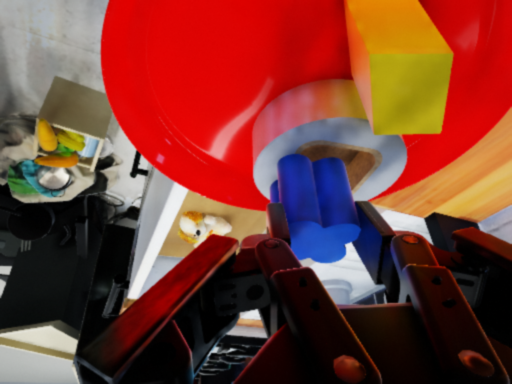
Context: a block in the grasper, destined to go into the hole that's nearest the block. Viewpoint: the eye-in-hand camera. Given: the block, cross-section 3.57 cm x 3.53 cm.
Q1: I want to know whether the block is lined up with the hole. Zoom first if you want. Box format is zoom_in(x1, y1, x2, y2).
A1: zoom_in(160, 70, 390, 300)
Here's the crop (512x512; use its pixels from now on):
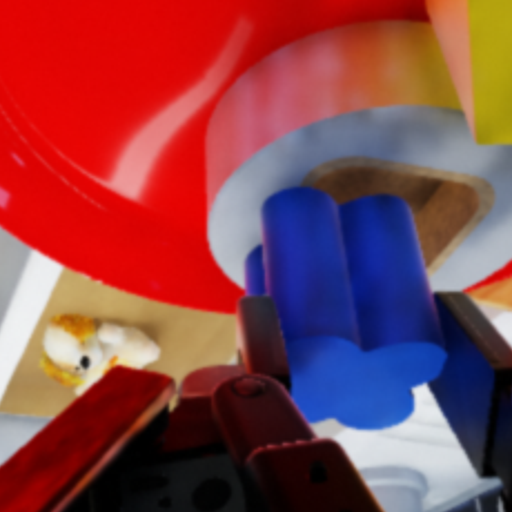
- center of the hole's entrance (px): [374, 229]
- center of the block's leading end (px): [325, 242]
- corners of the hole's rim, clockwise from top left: [328, 158], [496, 189], [412, 286], [266, 265]
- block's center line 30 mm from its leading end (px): [341, 349]
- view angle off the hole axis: 53.8 degrees
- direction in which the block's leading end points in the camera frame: [-0.03, -0.78, 0.63]
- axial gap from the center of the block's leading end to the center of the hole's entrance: 1.8 mm
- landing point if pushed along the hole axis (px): [324, 236]
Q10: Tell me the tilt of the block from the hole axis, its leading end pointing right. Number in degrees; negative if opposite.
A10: -1.5
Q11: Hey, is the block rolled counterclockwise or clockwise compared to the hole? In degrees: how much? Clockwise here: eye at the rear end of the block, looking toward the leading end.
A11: counterclockwise, 6.1 degrees
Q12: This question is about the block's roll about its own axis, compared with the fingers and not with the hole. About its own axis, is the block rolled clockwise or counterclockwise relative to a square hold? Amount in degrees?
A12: clockwise, 9.8 degrees
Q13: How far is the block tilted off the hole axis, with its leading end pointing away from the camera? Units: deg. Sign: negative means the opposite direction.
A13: 4.5
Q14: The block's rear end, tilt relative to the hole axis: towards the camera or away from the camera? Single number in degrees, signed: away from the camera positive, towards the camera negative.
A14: -4.5
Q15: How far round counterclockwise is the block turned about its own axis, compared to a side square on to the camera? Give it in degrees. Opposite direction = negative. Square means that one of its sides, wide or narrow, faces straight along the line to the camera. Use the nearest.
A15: -21.2
